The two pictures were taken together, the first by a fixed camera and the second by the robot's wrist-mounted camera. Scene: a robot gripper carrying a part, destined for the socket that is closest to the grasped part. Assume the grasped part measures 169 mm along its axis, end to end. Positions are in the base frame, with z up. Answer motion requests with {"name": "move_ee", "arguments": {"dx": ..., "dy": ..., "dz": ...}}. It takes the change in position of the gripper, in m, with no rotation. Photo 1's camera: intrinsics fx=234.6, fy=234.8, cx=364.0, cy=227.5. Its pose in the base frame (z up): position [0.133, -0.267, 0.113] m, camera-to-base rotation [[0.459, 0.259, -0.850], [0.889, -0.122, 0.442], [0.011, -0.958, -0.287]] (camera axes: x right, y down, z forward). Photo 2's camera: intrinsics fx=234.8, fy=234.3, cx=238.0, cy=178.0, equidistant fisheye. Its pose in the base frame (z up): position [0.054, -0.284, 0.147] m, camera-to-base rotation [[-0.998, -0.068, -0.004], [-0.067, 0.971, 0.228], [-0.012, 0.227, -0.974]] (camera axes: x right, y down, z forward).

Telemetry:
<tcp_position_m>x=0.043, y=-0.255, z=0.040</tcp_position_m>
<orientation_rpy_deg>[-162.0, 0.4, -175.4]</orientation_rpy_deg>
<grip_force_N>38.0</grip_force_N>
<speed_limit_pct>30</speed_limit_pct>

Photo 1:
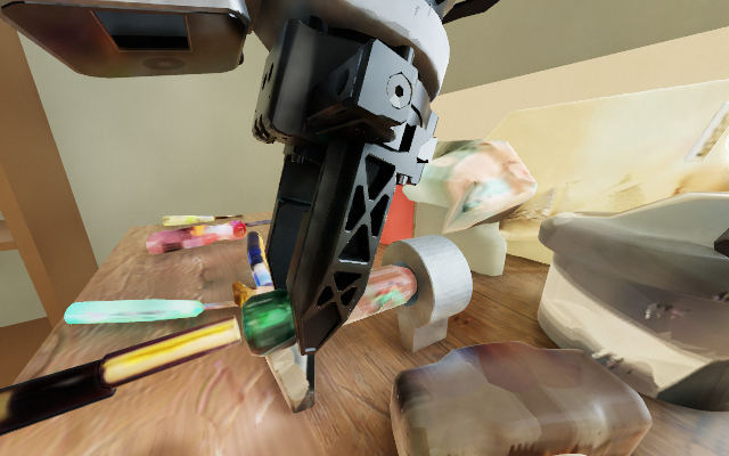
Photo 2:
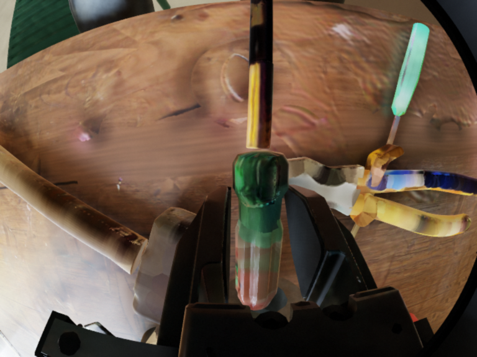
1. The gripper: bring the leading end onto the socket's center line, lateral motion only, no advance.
{"name": "move_ee", "arguments": {"dx": -0.005, "dy": 0.000, "dz": -0.005}}
